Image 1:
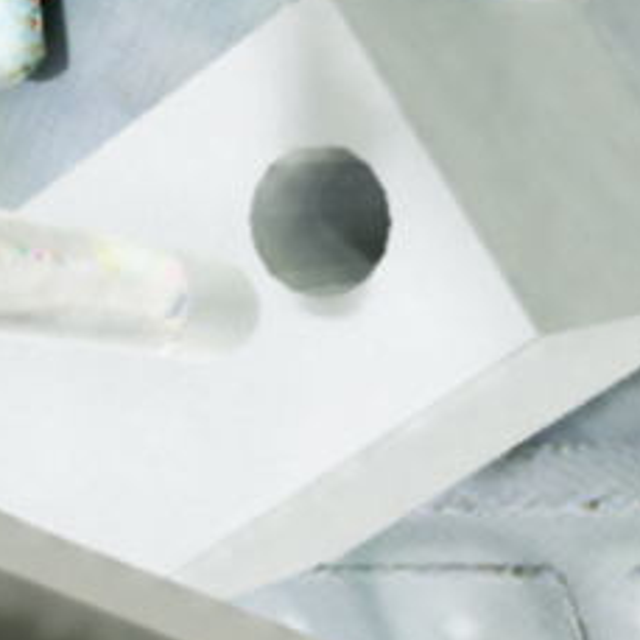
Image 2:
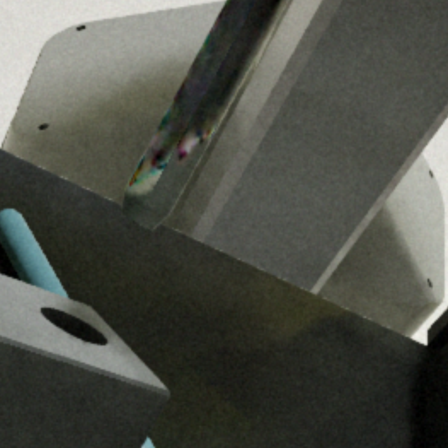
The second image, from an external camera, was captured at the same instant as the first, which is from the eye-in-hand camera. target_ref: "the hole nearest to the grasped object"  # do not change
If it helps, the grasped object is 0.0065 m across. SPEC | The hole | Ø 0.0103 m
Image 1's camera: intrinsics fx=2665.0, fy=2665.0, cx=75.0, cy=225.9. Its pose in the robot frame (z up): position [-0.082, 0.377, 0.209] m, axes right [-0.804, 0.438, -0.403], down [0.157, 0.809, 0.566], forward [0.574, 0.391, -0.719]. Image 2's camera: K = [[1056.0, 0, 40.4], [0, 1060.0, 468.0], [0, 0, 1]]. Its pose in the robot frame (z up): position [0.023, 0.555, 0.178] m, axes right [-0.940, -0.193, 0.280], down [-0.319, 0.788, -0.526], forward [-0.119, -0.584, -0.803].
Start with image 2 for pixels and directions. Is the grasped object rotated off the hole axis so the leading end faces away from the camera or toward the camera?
toward
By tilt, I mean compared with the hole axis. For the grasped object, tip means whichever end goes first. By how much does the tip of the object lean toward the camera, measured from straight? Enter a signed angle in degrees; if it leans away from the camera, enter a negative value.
7.9°
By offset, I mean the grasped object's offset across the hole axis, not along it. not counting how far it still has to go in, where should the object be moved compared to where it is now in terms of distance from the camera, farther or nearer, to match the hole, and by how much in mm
farther, 5 mm
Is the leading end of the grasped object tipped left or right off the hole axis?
left
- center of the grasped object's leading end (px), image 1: (227, 311)
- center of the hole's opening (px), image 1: (319, 220)
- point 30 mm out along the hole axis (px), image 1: (105, 239)
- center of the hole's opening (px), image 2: (74, 326)
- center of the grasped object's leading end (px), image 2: (135, 222)
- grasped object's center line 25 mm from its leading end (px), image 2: (237, 36)
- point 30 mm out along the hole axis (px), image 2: (178, 118)
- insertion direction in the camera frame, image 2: [-0.43, 0.83, 0.36]
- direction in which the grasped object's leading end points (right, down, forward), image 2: [-0.47, 0.85, 0.23]
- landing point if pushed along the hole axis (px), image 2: (77, 337)
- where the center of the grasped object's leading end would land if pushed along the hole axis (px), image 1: (337, 295)
